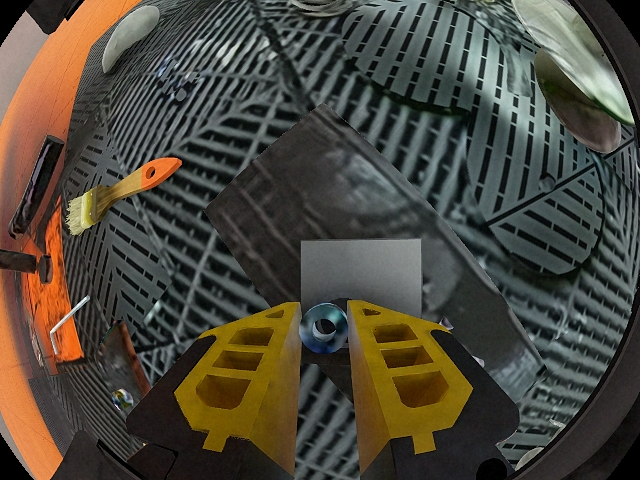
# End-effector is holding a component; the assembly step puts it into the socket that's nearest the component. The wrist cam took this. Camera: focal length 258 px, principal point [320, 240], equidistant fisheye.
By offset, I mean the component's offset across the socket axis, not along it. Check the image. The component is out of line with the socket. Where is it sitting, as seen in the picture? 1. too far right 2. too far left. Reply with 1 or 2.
2
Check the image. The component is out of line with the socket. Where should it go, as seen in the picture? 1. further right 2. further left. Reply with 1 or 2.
1
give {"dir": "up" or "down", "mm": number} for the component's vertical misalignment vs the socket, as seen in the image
{"dir": "up", "mm": 1.7}
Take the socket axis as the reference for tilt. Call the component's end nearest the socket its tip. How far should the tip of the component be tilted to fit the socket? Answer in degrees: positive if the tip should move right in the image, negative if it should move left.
+5°
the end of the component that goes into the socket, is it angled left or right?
left
